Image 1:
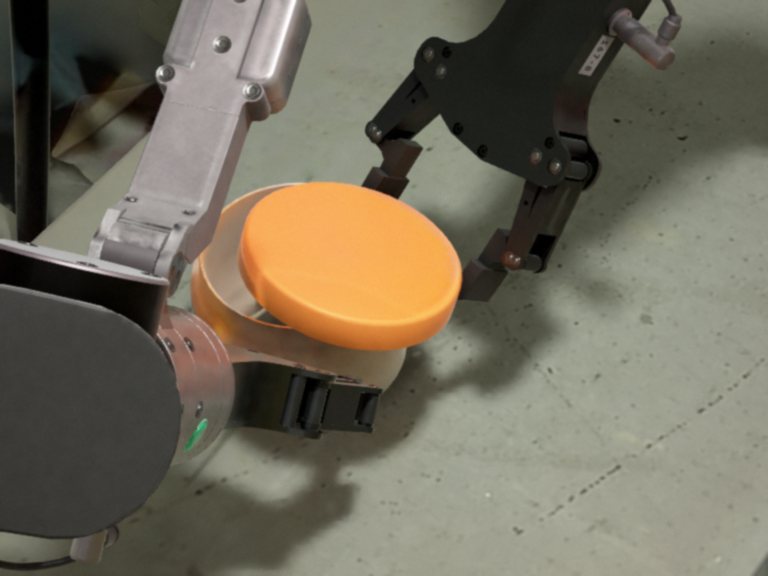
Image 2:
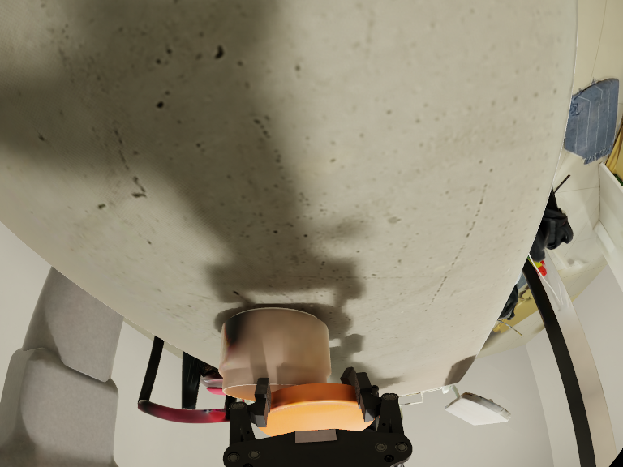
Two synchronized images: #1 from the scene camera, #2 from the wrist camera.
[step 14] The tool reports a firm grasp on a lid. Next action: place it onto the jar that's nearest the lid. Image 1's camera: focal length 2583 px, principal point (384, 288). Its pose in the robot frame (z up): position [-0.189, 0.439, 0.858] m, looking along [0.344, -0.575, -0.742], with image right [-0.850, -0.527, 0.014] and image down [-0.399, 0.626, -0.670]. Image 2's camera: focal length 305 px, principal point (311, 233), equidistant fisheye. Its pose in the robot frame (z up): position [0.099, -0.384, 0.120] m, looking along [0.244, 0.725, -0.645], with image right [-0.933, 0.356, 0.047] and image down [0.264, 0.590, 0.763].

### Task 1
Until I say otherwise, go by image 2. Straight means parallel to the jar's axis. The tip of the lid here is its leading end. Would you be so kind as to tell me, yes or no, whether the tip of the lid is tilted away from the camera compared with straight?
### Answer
Yes

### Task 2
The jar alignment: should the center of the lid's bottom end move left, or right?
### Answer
left

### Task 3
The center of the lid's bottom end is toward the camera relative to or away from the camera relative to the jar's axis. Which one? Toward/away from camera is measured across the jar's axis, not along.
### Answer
toward

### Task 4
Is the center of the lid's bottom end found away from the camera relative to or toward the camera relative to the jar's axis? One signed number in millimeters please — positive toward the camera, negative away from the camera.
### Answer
2.5
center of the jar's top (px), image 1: (299, 254)
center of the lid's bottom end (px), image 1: (346, 275)
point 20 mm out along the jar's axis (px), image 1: (298, 221)
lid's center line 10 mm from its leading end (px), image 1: (352, 256)
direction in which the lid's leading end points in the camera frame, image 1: [-0.25, 0.76, 0.60]
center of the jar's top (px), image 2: (274, 394)
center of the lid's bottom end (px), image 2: (315, 409)
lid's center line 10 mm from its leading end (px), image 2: (316, 421)
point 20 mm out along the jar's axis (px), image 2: (275, 418)
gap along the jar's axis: 13.7 mm
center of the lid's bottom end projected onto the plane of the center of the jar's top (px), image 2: (314, 393)
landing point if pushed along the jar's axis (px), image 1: (346, 298)

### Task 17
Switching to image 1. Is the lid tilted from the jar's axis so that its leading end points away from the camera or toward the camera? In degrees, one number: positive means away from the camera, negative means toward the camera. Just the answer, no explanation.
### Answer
-9

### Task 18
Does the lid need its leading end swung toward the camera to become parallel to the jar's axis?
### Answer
no

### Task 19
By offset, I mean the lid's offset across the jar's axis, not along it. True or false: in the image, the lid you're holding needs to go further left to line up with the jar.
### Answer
True

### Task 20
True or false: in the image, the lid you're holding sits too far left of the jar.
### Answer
False
